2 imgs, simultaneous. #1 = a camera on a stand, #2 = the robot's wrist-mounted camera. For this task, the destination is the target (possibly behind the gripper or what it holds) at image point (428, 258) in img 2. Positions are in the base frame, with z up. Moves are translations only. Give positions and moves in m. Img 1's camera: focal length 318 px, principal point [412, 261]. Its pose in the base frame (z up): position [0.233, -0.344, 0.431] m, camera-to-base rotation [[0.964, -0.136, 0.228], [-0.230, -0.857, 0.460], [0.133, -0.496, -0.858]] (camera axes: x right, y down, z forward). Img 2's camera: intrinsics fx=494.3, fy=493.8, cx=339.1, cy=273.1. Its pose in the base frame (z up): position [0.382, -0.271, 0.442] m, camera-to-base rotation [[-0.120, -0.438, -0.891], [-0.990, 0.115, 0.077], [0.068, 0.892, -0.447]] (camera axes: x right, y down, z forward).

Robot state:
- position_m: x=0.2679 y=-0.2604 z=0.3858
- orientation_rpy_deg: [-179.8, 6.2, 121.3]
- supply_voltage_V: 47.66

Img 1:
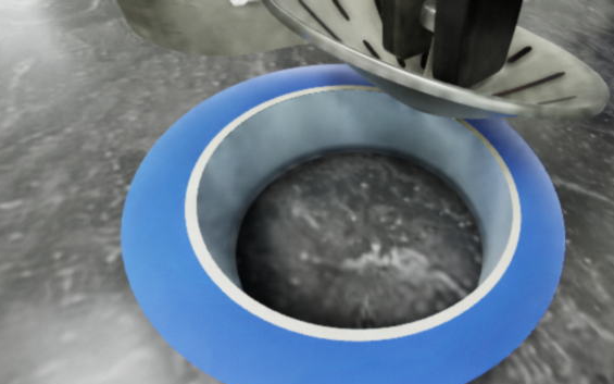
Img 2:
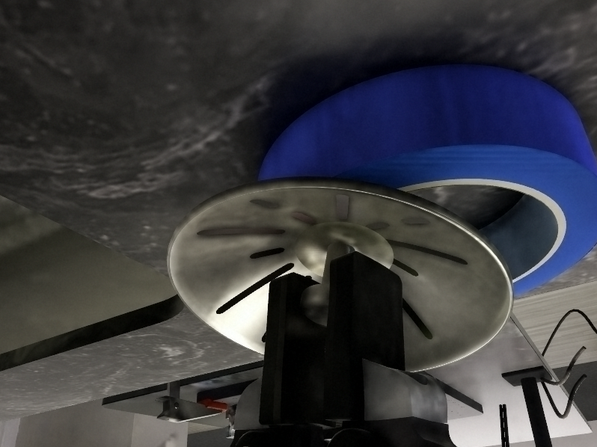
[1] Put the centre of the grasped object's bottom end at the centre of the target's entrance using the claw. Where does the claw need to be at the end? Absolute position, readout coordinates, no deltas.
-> x=0.2460 y=-0.2848 z=0.3804
